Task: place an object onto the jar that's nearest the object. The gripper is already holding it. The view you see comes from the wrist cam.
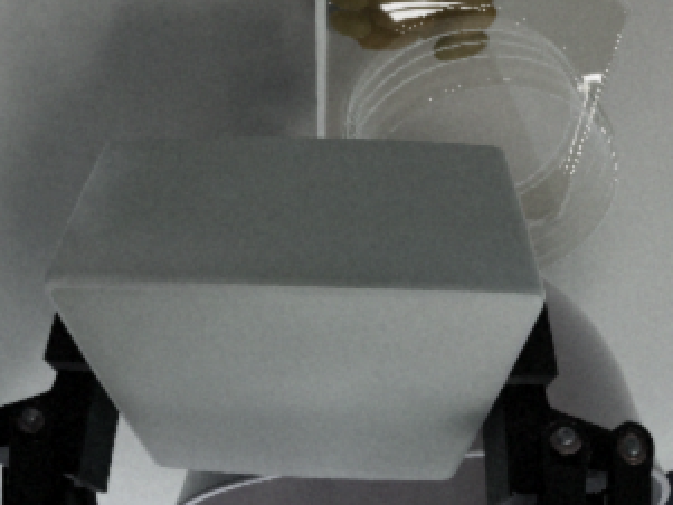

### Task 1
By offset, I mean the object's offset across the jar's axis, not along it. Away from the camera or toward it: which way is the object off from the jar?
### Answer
away
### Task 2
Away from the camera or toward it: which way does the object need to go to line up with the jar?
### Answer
toward
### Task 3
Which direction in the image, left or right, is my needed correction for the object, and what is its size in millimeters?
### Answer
Right, 31.7 mm
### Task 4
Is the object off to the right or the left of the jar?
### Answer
It's off to the left.
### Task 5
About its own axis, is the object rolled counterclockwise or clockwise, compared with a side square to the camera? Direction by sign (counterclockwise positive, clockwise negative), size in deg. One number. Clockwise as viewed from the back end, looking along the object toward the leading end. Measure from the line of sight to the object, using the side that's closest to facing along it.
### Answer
4
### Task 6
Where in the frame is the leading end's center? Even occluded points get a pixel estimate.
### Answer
(305, 274)
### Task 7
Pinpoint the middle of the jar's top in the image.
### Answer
(489, 200)
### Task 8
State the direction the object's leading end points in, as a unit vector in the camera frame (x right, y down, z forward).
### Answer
[0.05, -0.80, 0.60]
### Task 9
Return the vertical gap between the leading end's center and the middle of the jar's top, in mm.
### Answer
5.1 mm
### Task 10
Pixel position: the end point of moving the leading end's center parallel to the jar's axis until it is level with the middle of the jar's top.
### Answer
(306, 252)
